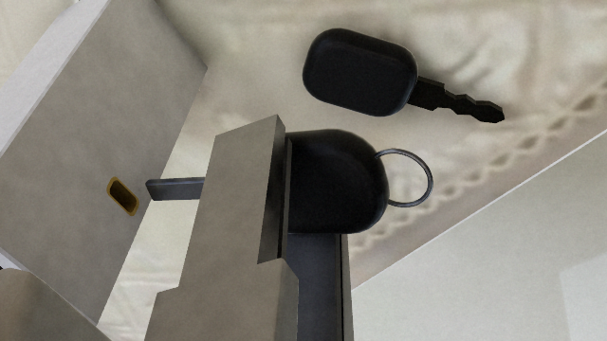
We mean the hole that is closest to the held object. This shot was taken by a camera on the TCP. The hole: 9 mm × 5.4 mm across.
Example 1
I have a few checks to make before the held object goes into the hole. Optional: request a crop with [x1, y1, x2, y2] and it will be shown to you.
[70, 100, 230, 260]
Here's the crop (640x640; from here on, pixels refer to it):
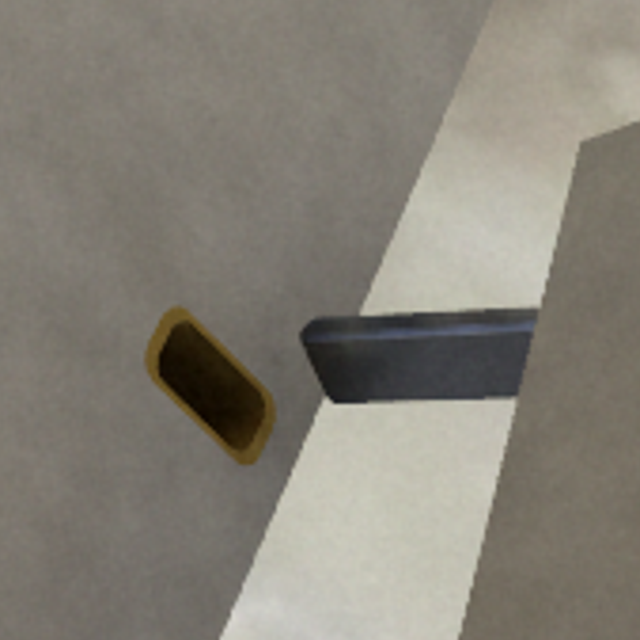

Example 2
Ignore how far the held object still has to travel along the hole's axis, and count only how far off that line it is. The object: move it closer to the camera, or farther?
Closer

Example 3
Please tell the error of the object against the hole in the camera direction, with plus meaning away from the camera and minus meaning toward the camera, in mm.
+5.6 mm

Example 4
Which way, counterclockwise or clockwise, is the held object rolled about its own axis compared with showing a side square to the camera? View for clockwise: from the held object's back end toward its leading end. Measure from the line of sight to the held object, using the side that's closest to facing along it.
Counterclockwise

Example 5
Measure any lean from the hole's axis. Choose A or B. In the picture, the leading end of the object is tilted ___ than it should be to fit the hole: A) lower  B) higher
B

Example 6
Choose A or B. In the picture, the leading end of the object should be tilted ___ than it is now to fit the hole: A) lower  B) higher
A

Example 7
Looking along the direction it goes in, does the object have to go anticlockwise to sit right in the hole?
Yes

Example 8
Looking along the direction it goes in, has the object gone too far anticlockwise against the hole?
No

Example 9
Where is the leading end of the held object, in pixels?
(318, 361)

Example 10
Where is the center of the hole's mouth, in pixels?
(212, 386)

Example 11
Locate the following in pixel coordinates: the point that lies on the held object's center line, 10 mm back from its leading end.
(439, 356)

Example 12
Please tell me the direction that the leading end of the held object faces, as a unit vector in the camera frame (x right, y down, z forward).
[-0.88, 0.05, 0.47]

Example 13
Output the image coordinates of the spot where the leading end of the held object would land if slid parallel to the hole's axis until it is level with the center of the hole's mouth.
(271, 380)

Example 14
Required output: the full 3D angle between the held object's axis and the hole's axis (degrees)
15.0
